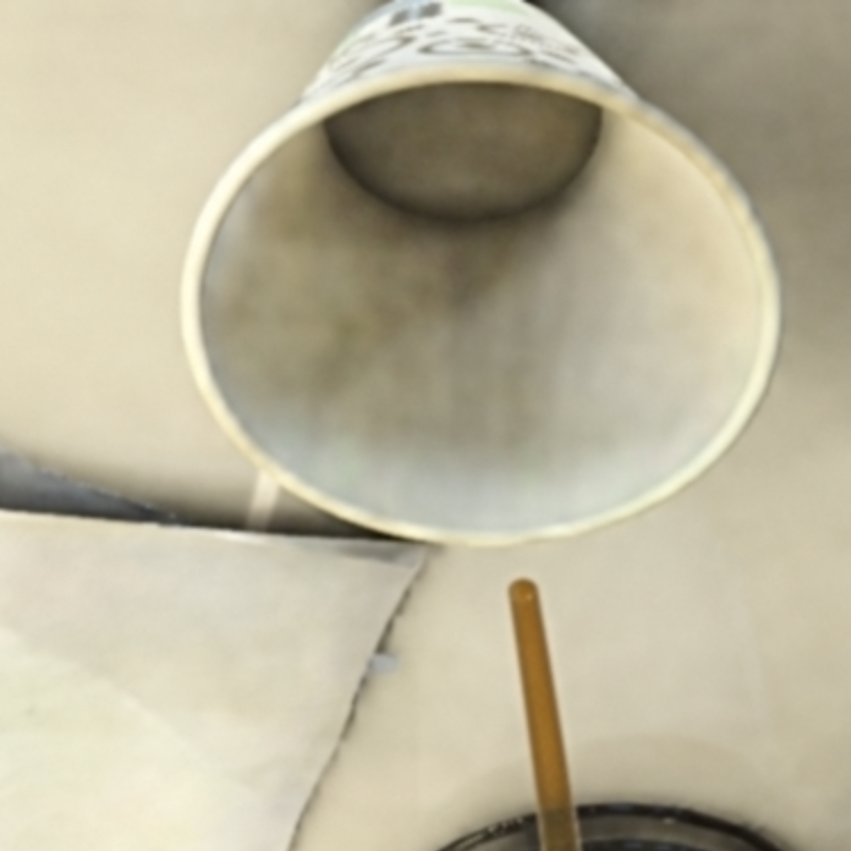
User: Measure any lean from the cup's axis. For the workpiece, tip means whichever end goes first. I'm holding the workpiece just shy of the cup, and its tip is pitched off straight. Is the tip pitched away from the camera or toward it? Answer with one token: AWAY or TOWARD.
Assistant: AWAY
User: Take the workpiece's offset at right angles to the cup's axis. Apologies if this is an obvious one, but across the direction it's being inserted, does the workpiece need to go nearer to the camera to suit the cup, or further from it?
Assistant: nearer
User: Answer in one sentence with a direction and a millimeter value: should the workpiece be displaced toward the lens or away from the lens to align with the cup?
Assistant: It should be displaced 34.5 mm toward the lens.
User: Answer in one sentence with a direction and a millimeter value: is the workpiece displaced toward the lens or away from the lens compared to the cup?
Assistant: It is displaced 34.5 mm away from the lens.
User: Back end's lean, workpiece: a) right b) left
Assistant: a
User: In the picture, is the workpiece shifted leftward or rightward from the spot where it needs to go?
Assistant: It's shifted rightward.
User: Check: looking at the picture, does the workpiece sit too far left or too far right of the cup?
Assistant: Too far right
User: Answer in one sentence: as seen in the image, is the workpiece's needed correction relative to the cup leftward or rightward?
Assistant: Its needed correction is leftward.
